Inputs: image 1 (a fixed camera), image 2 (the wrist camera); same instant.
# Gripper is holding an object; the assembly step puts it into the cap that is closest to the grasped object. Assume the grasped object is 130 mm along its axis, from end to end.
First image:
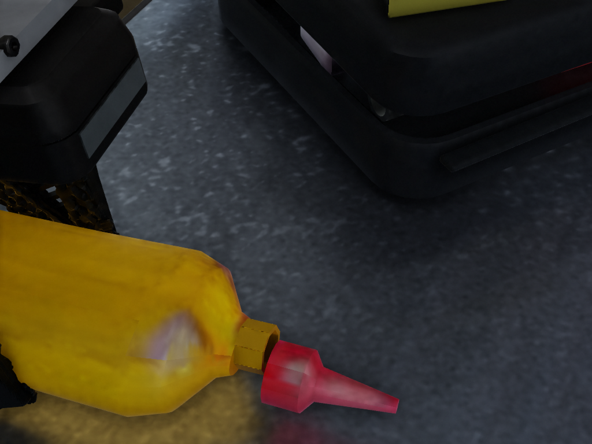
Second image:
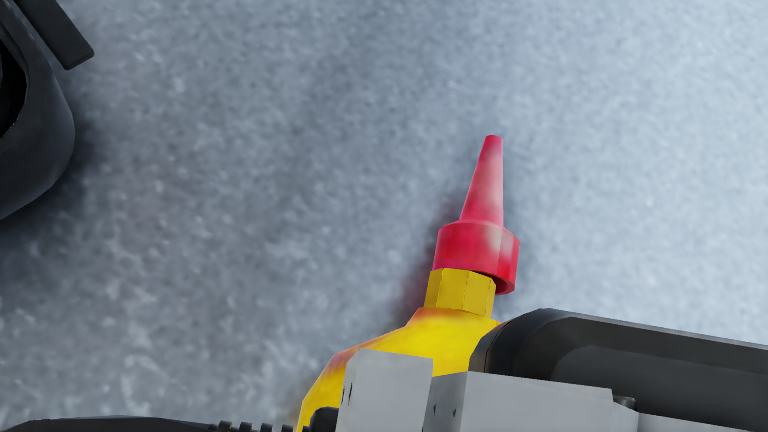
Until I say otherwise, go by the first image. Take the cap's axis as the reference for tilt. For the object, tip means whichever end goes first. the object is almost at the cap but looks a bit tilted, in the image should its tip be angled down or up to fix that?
its tip should be angled down.
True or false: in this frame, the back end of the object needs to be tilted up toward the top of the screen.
True
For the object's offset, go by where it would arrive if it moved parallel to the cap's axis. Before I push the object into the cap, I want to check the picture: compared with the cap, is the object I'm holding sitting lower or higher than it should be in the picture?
higher
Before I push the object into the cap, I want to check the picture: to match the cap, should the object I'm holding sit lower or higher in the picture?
lower
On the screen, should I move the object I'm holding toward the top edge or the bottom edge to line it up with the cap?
bottom
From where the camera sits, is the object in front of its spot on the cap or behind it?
in front
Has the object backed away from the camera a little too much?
No
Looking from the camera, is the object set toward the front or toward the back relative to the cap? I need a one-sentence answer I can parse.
It is set toward the front.
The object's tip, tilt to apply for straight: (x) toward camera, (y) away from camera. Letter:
y
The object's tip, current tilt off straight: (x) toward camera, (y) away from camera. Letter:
x
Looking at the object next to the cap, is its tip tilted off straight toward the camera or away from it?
Its tip is tilted off toward the camera.
